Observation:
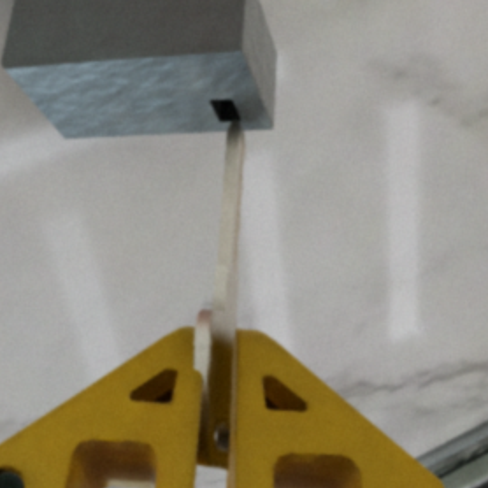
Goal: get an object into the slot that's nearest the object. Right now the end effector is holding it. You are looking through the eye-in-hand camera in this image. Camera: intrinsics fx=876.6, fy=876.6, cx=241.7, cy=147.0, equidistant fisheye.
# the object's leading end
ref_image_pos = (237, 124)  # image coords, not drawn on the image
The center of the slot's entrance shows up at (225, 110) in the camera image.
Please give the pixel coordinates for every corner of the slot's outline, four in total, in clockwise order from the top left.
(208, 100), (231, 99), (241, 120), (219, 122)

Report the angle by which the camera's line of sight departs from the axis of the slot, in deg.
62.7 deg

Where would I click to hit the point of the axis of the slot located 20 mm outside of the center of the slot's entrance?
(217, 234)

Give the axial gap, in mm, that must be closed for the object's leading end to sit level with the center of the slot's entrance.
1 mm

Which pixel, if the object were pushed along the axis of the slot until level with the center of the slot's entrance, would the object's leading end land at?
(237, 118)

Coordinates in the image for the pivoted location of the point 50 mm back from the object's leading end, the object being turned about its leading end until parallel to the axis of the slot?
(216, 451)

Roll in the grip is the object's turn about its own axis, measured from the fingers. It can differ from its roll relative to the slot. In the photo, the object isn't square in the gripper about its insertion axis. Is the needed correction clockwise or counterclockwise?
Clockwise

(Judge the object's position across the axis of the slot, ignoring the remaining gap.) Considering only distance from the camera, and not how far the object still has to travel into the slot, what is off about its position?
It is too far from the camera

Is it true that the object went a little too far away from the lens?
Yes

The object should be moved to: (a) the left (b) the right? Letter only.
a

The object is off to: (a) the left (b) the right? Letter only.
b

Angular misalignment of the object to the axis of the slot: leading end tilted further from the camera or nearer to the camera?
nearer

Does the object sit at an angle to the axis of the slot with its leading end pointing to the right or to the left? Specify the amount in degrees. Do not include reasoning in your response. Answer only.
right, 0.3 deg
